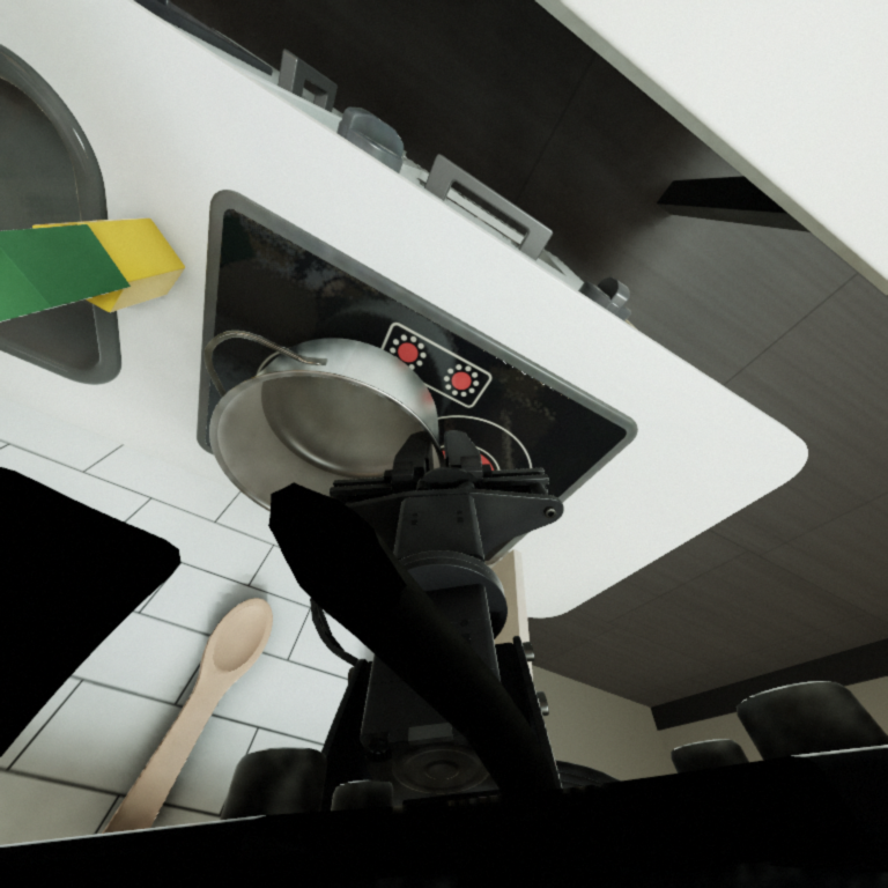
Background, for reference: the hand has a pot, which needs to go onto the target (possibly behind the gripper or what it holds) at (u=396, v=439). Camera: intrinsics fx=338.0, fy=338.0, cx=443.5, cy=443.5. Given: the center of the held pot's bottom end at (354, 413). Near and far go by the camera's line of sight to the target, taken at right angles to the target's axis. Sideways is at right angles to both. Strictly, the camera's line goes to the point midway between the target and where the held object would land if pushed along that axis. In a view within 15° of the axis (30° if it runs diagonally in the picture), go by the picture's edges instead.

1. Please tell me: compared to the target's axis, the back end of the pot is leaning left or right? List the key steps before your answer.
Leading end at (354, 413)
50 mm back along its center line: (333, 469)
If it were straight, that would be at (324, 462)
The difference has a component of 11.1 px right
At about 1.96 px/mm, that's 11.1 / 1.96 = 5.7 mm
Its back end leans asin(5.7 / 50) = 7° that way, so its leading end points left
Answer: right
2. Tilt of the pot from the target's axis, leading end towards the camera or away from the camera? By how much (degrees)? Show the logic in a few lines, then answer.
If it were straight, the pot would be seen about 38° from end-on
It's seen about 40° from end-on
Its back end leans 40 - 38 = 2° away from the camera, so its leading end points towards the camera
Answer: towards, 2°
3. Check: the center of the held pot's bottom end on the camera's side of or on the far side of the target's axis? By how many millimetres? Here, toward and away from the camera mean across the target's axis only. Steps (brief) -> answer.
Leading end at (354, 413), target at (396, 439)
Gap along the axis ≈ 13.7 mm
Pushed straight on, it lands at (360, 402)
Its miss has a component of 18.4 px towards the camera
Scale that way ≈ 1.14 px/mm
Offset = 18.4 / 1.14 = 16.1 mm
Answer: camera's side, 16.1 mm
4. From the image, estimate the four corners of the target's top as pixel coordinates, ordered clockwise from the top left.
(223, 203), (630, 432), (486, 563), (204, 445)
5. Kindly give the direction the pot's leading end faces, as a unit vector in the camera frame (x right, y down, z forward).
[0.03, -0.67, 0.74]
